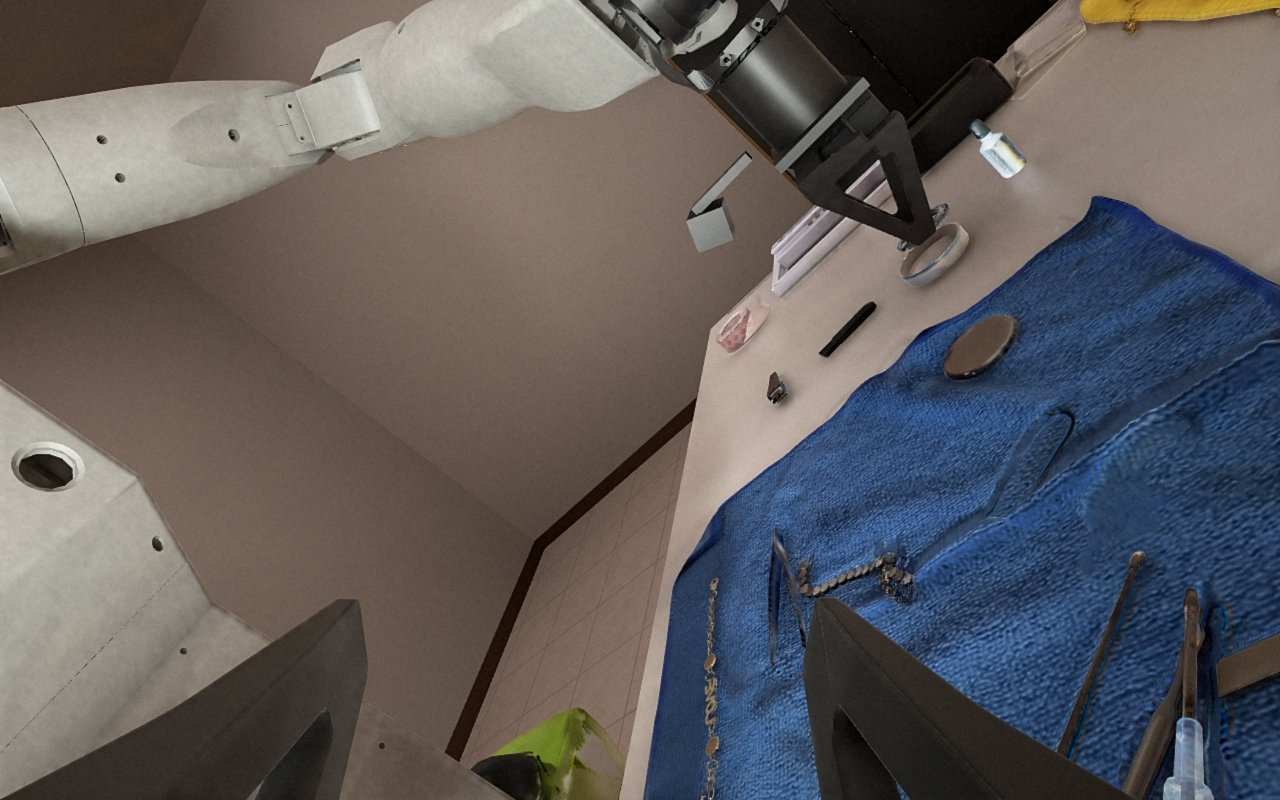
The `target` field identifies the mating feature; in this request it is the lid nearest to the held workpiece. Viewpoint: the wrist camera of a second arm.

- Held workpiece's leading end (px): [924, 229]
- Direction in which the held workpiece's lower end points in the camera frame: [0.75, 0.64, 0.17]
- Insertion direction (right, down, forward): [0.74, 0.63, 0.22]
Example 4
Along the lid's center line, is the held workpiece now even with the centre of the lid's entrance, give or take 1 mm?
No
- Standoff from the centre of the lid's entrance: 12 mm
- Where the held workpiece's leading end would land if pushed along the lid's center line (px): [937, 242]
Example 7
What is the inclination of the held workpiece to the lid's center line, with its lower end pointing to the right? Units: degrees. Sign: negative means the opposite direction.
1.2
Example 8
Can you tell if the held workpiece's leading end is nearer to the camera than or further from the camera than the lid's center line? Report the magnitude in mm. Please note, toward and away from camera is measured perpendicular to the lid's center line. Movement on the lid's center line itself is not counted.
0 mm
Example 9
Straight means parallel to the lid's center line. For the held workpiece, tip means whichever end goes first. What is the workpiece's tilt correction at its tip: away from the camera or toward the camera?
The tip needs 3.1° away from the camera.
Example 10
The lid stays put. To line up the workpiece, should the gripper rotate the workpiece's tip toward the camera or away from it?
Rotate the tip 3.1° away from the camera.
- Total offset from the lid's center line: 7 mm
